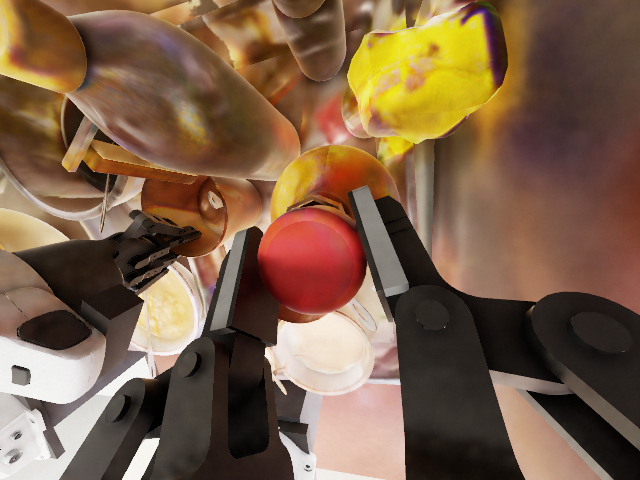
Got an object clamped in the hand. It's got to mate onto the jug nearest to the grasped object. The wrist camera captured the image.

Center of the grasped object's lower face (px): (320, 249)
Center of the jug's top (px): (313, 232)
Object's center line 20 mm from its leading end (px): (310, 263)
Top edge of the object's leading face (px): (320, 204)
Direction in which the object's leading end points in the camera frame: [0.16, -0.19, 0.97]
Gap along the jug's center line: 4.2 mm
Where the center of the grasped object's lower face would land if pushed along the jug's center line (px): (321, 246)
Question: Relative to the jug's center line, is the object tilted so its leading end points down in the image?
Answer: Yes
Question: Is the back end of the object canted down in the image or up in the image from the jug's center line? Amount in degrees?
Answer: Up, 3°
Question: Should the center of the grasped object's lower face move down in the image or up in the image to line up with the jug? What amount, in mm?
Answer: Up, 6.0 mm
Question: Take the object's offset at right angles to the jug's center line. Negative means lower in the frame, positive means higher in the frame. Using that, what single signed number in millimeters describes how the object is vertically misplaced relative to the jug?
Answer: -6.0 mm
